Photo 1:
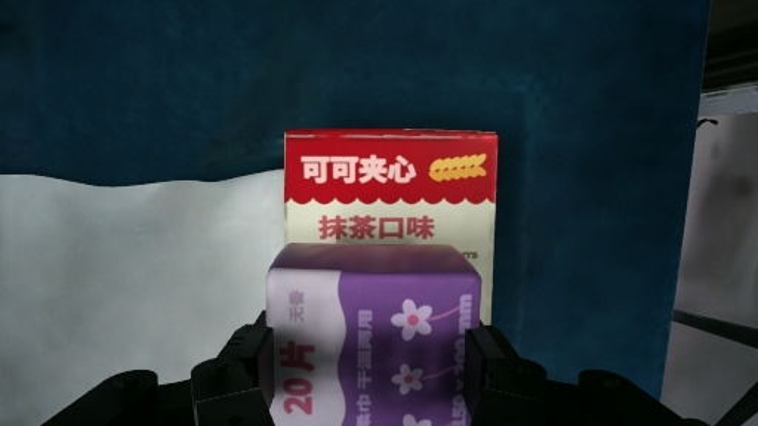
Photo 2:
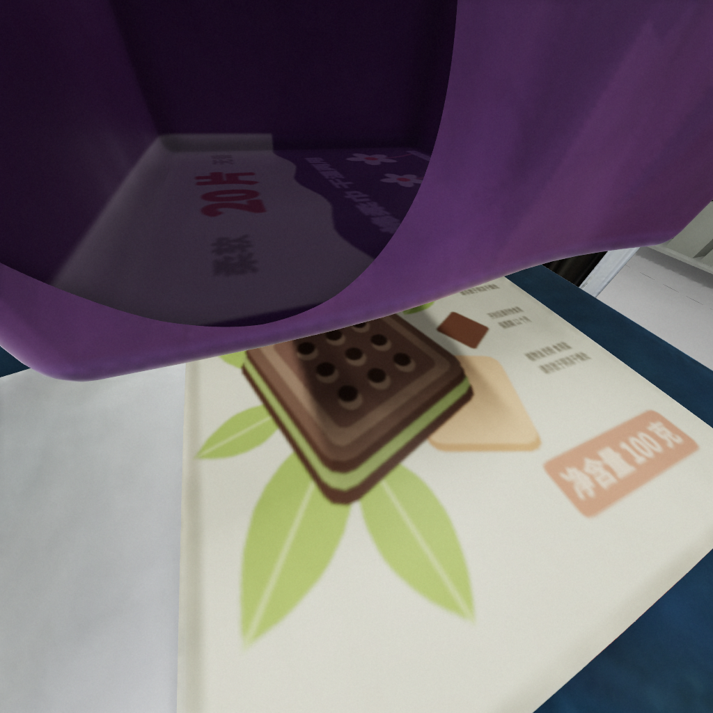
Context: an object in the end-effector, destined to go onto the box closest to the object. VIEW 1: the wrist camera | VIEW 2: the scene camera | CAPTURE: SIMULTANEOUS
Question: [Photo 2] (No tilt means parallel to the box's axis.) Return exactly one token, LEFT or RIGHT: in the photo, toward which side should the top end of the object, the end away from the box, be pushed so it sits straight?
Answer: RIGHT
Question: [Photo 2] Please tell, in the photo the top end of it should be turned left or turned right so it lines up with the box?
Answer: right
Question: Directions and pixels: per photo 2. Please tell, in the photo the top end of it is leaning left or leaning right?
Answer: left
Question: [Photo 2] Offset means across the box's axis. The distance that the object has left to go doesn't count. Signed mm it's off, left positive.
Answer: 7 mm
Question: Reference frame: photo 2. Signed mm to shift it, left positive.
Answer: -7 mm
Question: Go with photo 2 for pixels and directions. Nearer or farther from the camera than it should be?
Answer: nearer
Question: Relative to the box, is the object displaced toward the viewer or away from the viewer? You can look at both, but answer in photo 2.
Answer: Toward the viewer
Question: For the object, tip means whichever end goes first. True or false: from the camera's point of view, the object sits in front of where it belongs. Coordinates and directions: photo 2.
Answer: True
